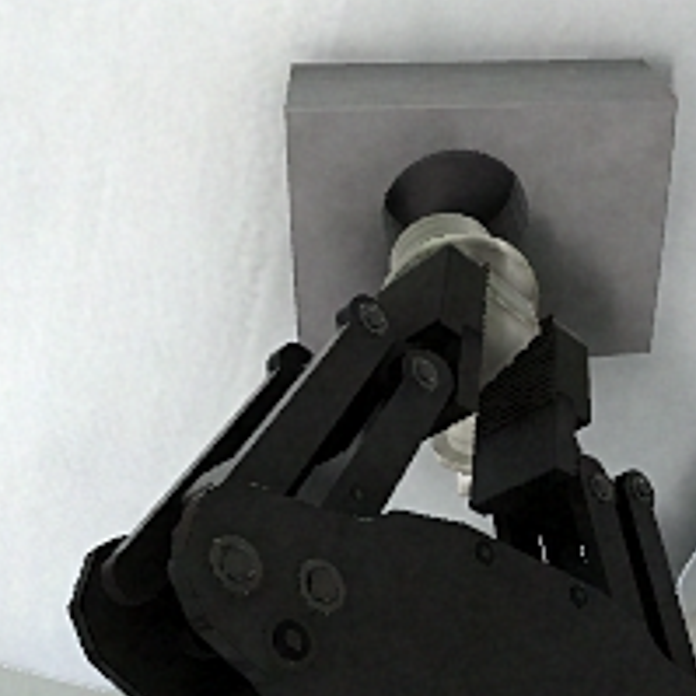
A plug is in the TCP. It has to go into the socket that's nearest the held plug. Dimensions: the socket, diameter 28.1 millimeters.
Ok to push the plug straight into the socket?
No. Tilt the plug's tail end 4.5° to the left, pivoting on its leading end. Shift the plug 4.0 mm to the right and 3.8 mm nearer to the camera. Then guide it straight in.
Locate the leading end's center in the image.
[442, 257]
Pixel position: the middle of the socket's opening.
[455, 217]
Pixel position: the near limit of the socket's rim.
[441, 150]
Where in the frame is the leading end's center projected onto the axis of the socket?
[459, 235]
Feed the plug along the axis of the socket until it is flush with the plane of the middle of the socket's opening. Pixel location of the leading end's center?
[438, 238]
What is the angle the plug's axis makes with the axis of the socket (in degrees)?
4.6°
